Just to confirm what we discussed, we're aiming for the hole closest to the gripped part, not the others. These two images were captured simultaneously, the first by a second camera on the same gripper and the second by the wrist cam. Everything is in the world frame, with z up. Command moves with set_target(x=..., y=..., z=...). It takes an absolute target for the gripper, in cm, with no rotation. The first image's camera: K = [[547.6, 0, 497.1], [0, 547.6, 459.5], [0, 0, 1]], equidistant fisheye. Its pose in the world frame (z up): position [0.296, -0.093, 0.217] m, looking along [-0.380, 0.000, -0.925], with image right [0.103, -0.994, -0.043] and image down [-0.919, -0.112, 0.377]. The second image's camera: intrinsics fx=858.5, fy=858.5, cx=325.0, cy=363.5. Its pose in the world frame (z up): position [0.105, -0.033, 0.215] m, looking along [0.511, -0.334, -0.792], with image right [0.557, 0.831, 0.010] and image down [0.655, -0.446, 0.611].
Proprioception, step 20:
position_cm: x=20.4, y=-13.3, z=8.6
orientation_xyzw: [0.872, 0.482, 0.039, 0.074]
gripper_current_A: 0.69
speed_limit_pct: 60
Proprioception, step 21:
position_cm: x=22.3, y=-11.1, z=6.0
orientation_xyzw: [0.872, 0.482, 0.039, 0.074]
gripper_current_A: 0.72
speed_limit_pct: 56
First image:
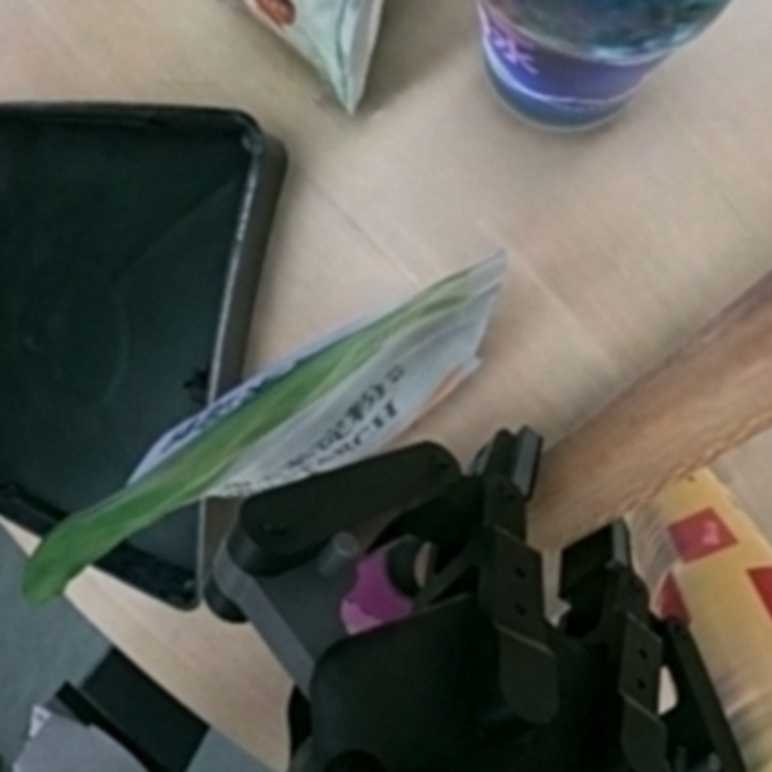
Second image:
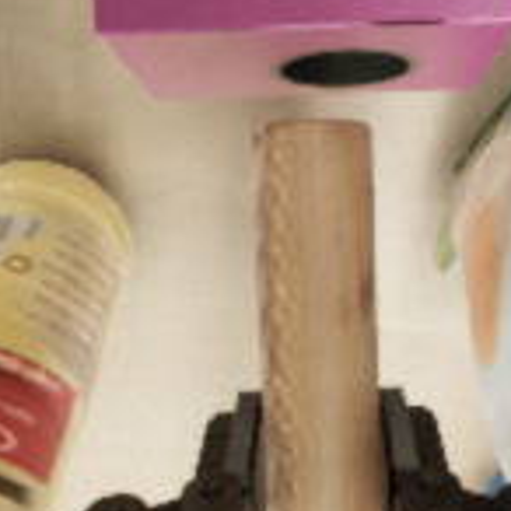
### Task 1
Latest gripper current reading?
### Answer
0.72 A
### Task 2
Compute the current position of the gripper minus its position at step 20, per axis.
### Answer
x=1.9, y=2.2, z=-2.6
